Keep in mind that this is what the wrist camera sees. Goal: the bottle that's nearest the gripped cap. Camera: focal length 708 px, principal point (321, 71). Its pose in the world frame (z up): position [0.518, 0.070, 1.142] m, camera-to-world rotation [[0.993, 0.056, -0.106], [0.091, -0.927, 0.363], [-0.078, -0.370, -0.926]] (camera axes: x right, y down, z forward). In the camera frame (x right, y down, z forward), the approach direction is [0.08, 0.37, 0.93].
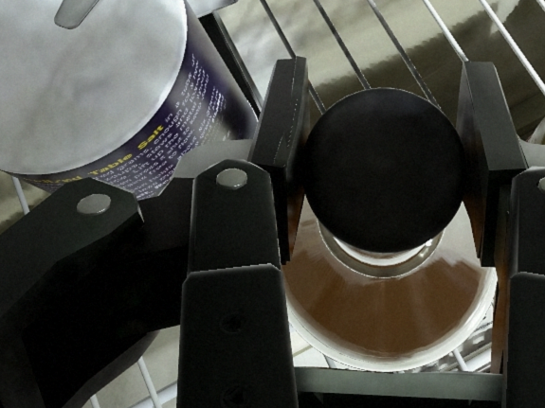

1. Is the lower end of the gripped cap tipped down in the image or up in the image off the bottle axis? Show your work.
Lower end at (382, 174)
10 mm back along its center line: (383, 168)
If it were straight, that would be at (382, 161)
The difference has a component of 6.4 px down in the image
At about 5.41 px/mm, that's 6.4 / 5.41 = 1.2 mm
Its top leans asin(1.2 / 10) = 7° that way, so its lower end points up in the image
So: Up
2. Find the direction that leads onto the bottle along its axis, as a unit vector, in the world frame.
[0.00, 0.00, -1.00]
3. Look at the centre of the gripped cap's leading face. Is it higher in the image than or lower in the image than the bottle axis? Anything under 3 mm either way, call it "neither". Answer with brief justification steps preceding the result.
Lower end at (382, 174), bottle at (381, 199)
Gap along the axis ≈ 13.6 mm
Pushed straight on, it lands at (382, 189)
Its miss has a component of 10.0 px up in the image
Scale that way ≈ 4.7 px/mm
Offset = 10.0 / 4.7 = 2.1 mm
So: neither
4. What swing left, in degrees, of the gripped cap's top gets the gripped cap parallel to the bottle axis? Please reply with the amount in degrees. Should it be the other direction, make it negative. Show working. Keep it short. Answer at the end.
Lower end at (382, 174)
10 mm back along its center line: (383, 168)
If it were straight, that would be at (382, 161)
The difference has a component of 1.2 px right
At about 5.56 px/mm, that's 1.2 / 5.56 = 0.2 mm
Its top leans asin(0.2 / 10) = 1° that way, so its lower end points left
So: 1
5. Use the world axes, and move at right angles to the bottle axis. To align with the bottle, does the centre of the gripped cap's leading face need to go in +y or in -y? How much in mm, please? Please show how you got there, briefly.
Move right ≈ -0.3 mm, along [1.00, 0.09, 0.00]
Move down in the image ≈ 2.1 mm, along [0.09, -1.00, 0.00]
y: -0.3 × 0.09 + 2.1 × -1.0 = -2.1 mm
So: -y, 2.1 mm
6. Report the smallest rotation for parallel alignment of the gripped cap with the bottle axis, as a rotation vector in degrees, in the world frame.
[-7, -2, 0]
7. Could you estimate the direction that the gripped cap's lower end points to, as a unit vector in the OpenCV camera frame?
[0.06, 0.26, 0.96]
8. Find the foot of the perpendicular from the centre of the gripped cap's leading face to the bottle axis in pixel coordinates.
(381, 185)
